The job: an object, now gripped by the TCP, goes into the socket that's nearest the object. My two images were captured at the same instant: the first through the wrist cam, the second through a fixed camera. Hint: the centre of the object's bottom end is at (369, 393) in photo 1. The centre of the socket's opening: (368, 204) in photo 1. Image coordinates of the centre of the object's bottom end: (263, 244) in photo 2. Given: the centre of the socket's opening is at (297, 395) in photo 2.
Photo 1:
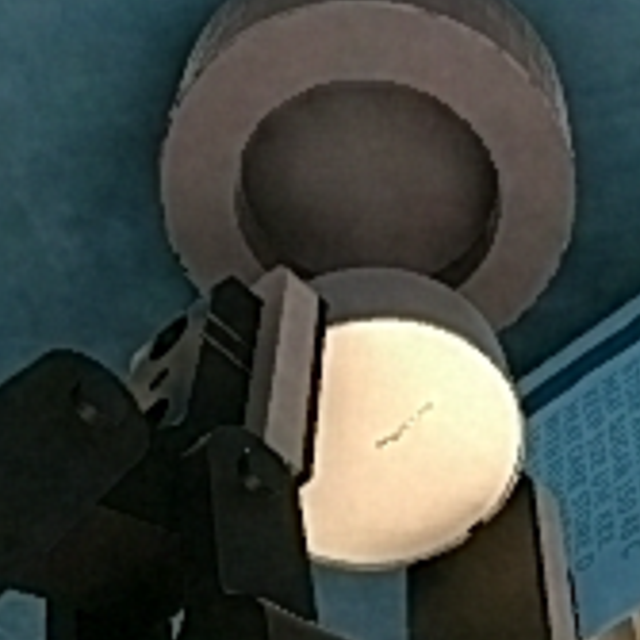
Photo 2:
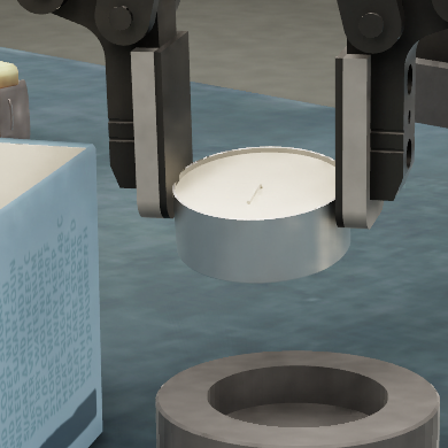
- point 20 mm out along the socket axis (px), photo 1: (361, 275)
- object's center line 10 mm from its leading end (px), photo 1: (375, 430)
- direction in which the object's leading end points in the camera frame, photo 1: [-0.16, -0.52, 0.84]
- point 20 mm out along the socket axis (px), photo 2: (297, 308)
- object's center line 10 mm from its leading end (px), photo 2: (261, 203)
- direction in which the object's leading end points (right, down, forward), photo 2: [0.06, 0.88, 0.46]
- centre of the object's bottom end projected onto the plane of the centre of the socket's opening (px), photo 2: (263, 381)
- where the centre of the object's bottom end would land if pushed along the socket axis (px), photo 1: (378, 270)
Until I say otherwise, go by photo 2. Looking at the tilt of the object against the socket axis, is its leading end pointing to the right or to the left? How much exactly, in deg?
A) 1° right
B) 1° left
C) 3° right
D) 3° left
C
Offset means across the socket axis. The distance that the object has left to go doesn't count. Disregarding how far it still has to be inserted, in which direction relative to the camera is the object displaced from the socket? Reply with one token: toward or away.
away
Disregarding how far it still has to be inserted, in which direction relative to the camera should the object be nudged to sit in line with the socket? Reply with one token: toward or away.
toward
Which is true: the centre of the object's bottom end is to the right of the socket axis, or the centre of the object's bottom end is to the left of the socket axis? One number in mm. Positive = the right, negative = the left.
-7
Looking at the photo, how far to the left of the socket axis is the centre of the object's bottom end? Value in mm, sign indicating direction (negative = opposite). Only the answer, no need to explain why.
7
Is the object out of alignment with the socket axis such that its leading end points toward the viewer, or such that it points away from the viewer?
away
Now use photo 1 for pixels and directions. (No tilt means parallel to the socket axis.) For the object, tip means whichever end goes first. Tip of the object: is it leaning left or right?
Left.
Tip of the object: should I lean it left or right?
Right.
